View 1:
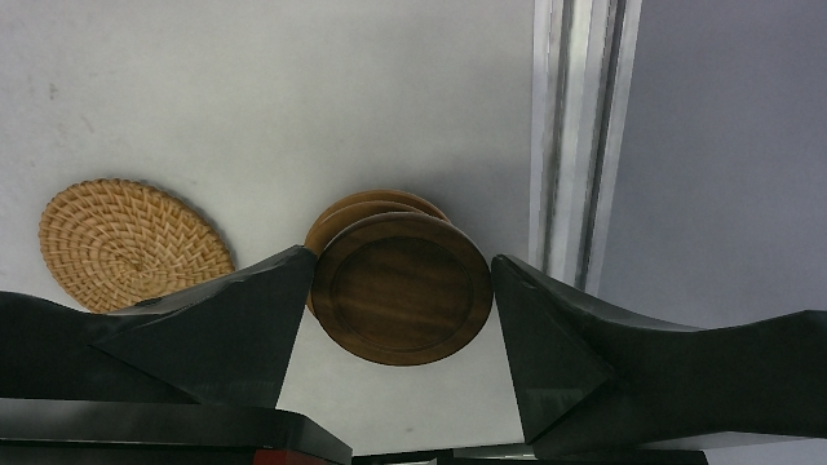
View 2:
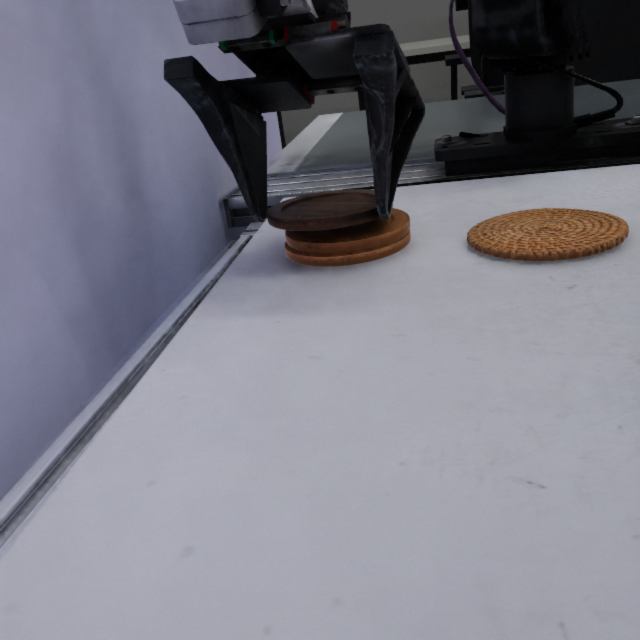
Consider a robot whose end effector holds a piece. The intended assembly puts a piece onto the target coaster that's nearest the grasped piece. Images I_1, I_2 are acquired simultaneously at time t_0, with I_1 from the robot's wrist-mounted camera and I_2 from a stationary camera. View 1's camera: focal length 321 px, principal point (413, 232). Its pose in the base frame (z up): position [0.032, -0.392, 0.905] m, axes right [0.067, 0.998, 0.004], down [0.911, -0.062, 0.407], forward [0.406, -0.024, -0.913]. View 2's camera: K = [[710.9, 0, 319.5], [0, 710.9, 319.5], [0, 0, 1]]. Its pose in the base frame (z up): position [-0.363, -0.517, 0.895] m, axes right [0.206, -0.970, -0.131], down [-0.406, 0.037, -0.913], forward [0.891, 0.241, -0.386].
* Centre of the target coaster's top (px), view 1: (382, 284)
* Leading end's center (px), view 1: (402, 292)
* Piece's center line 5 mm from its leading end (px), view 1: (402, 298)
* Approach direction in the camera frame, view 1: [0.00, -0.41, 0.91]
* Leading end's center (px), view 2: (330, 213)
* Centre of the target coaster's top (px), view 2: (346, 223)
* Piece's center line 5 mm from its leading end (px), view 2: (329, 207)
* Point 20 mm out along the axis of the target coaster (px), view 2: (343, 196)
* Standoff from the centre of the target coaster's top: 7.8 mm
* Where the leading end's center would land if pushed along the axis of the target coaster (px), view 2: (331, 224)
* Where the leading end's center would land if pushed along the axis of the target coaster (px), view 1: (403, 284)
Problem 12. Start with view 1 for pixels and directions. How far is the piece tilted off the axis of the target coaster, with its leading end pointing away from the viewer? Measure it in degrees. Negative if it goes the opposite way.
-1
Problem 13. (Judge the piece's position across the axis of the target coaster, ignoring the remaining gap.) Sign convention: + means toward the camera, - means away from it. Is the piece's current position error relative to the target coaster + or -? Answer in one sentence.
The error is +.
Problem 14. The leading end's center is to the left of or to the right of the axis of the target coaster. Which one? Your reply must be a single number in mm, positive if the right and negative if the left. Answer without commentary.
11.0
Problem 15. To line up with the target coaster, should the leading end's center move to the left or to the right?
Left
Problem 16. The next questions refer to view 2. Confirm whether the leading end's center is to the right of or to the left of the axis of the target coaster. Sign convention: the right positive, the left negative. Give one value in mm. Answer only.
-10.9
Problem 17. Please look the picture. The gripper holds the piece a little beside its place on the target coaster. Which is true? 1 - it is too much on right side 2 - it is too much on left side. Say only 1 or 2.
2
